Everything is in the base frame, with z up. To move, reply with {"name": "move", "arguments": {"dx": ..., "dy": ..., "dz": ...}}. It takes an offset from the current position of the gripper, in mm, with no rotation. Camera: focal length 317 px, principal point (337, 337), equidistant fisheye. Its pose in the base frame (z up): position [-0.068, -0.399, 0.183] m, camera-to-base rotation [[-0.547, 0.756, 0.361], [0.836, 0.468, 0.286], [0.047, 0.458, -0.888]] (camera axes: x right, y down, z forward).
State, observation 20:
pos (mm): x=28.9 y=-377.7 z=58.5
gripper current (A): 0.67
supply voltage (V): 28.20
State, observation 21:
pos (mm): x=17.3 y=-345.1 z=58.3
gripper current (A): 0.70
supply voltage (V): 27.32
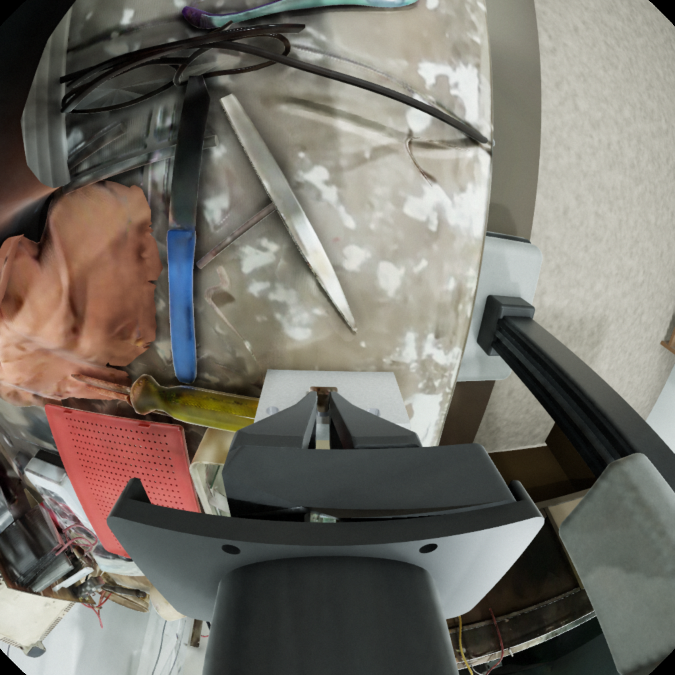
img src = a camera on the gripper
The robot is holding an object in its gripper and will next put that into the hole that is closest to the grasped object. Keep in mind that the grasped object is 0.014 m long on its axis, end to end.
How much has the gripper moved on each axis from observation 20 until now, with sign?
x=-11.6 y=32.6 z=-0.2
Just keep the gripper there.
{"name": "move", "arguments": {"dx": 0.0, "dy": 0.0, "dz": 0.0}}
